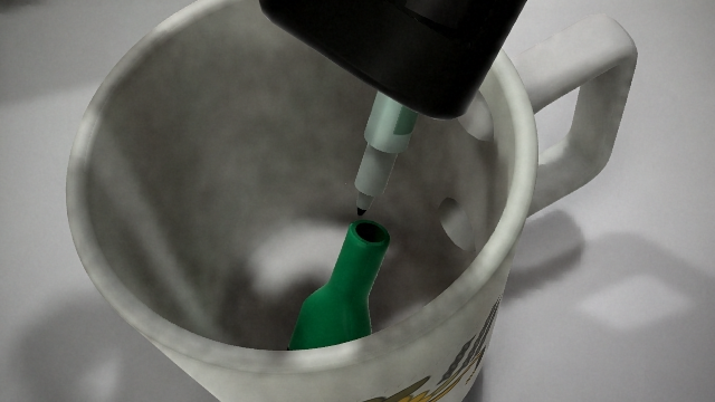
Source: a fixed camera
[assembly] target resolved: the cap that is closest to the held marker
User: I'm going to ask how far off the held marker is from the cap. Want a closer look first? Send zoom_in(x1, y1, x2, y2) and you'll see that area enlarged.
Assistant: zoom_in(260, 90, 450, 280)
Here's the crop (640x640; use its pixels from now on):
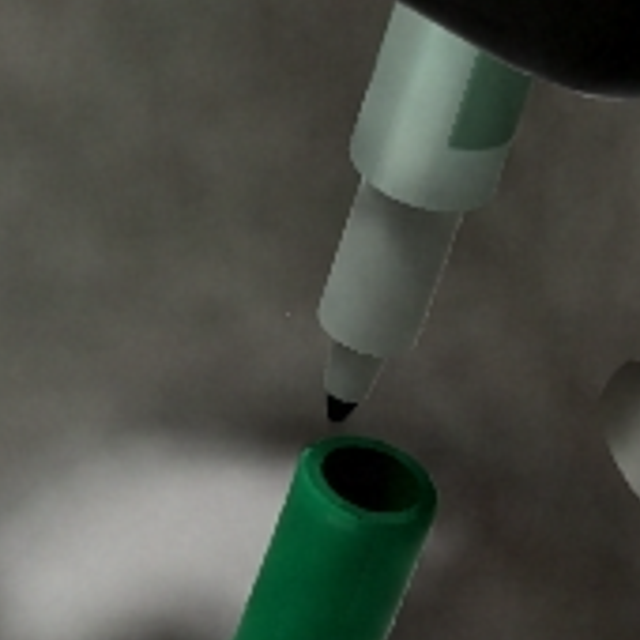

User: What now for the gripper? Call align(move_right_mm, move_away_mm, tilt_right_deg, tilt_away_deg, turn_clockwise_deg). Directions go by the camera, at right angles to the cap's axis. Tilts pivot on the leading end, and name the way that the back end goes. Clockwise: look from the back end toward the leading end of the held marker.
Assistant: align(3.7, 1.3, 1, 1, 0)

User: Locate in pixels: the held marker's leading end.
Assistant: [334, 421]

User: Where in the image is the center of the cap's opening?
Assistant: [371, 479]

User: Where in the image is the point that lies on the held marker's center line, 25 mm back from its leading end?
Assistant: [438, 122]

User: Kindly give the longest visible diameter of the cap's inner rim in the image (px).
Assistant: 104 px

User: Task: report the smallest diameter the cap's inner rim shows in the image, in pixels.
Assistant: 60 px

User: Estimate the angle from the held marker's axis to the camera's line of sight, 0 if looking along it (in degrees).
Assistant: 54.2°

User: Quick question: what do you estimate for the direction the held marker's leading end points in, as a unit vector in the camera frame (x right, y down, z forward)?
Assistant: [-0.26, 0.77, 0.57]

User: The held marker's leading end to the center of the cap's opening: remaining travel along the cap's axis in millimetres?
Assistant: 4.3 mm

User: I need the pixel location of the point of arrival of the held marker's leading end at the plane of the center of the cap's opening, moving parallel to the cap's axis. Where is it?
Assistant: [316, 470]

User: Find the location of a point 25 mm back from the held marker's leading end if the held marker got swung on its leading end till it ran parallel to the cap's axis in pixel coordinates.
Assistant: [444, 120]

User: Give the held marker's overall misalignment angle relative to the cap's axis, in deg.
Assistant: 1.3°
